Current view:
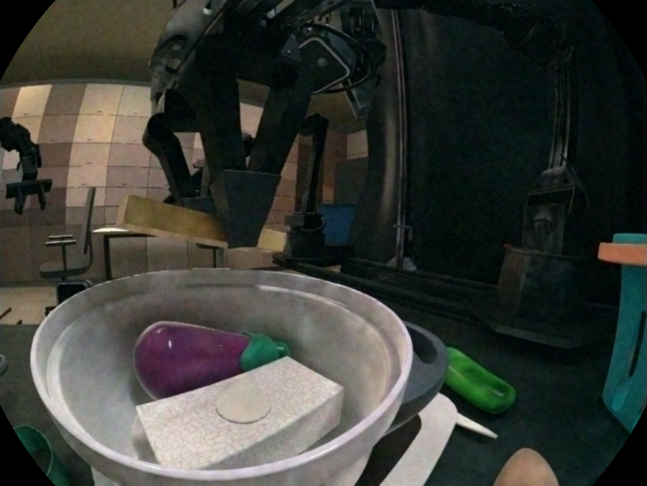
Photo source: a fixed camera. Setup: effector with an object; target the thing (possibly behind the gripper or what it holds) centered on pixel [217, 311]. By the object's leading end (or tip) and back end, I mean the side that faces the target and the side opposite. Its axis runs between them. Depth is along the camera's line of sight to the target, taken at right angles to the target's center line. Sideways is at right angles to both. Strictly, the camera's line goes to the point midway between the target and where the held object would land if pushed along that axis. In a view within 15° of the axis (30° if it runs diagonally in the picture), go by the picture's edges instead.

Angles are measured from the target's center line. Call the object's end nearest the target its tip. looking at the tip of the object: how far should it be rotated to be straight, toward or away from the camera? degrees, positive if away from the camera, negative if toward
+11°
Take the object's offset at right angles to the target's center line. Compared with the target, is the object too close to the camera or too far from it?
Too far
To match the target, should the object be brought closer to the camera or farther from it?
Closer
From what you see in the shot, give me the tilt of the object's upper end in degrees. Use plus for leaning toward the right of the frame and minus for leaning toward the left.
7°
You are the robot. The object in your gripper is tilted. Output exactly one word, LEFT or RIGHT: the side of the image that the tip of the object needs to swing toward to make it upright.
RIGHT
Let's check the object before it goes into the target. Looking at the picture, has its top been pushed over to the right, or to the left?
Right
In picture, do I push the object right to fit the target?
Yes
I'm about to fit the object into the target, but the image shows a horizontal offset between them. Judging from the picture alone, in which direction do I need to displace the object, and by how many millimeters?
Right, 4.2 mm.
